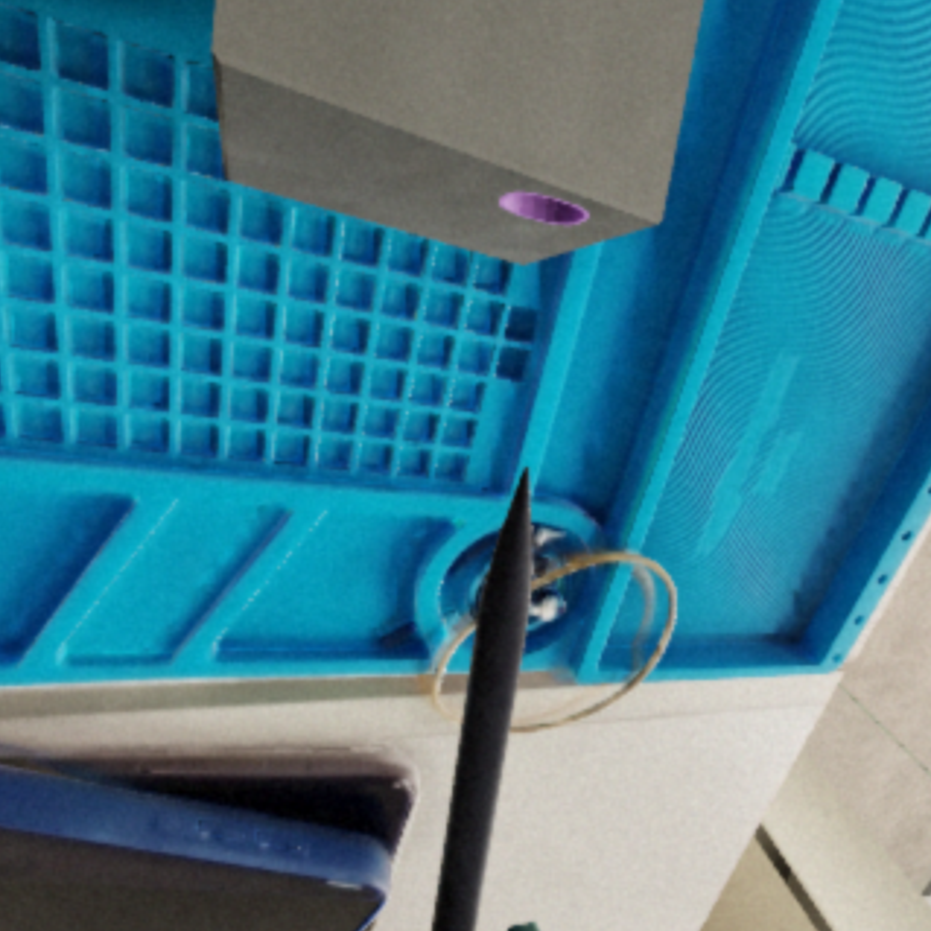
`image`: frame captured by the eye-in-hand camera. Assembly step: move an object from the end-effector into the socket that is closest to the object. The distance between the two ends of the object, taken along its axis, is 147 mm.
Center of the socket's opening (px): (543, 209)
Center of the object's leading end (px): (526, 467)
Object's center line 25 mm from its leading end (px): (496, 658)
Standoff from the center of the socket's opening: 28.1 mm
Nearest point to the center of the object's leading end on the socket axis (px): (502, 464)
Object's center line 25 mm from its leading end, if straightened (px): (493, 665)
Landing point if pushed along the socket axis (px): (568, 218)
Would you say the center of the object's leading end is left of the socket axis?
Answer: No
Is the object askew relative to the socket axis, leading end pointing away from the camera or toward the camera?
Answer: Toward
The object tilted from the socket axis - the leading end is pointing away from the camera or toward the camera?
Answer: Toward
